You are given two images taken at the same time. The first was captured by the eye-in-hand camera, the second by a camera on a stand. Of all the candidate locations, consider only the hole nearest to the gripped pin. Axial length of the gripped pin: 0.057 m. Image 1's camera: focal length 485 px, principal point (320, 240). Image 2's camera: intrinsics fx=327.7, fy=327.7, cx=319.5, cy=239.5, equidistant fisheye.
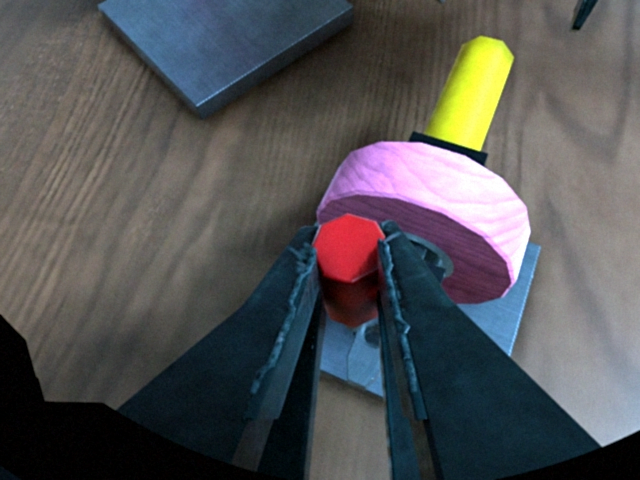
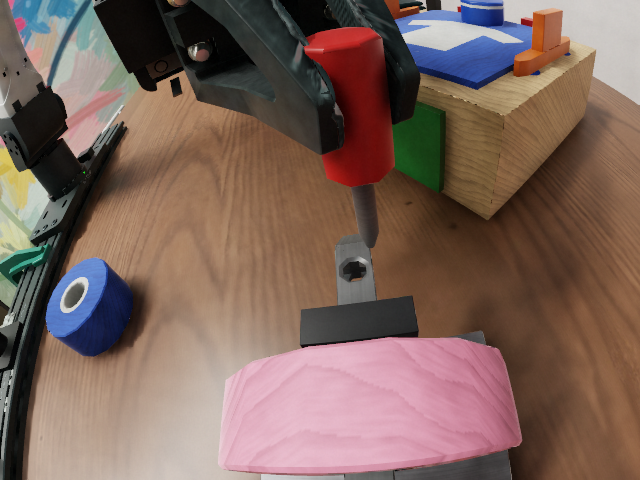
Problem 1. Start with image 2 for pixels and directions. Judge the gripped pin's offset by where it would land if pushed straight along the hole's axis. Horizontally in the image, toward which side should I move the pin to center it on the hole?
The left.
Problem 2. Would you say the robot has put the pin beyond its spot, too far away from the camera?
Yes
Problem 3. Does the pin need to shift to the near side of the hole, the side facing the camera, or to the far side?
near
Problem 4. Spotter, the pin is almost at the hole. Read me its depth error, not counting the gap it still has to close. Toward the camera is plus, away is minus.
-2 mm
